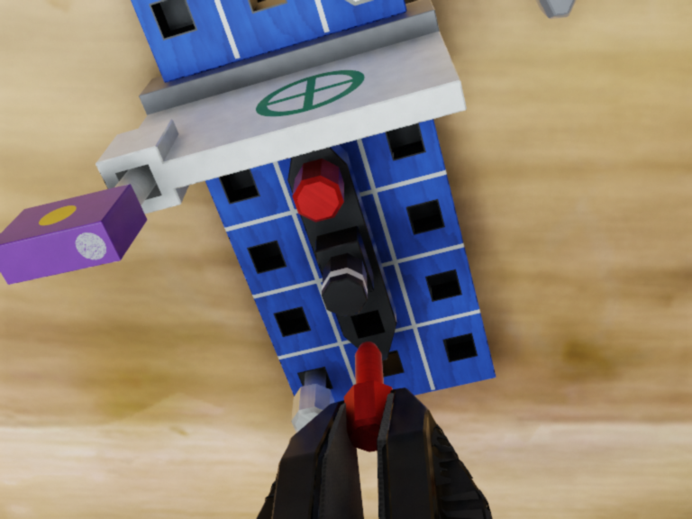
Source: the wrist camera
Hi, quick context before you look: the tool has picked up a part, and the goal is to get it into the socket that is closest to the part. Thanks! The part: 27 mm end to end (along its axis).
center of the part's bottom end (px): (367, 347)
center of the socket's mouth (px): (368, 324)
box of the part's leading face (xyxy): [357, 339, 378, 354]
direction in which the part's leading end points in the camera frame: [-0.01, -0.63, 0.78]
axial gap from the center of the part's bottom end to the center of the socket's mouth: 21.2 mm
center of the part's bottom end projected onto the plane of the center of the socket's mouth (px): (366, 299)

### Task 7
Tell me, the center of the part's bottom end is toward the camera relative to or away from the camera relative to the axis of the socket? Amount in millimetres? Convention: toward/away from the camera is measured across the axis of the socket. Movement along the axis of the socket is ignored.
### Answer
toward, 8.0 mm

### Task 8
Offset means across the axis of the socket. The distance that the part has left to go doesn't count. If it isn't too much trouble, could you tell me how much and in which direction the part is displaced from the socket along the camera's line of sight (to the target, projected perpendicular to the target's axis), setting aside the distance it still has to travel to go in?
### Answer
8.0 mm toward the camera

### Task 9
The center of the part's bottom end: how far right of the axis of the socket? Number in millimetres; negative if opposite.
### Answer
-0.2

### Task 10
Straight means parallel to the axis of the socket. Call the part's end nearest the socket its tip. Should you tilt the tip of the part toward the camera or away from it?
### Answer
away

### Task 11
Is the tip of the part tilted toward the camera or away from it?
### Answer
toward
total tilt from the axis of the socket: 9°
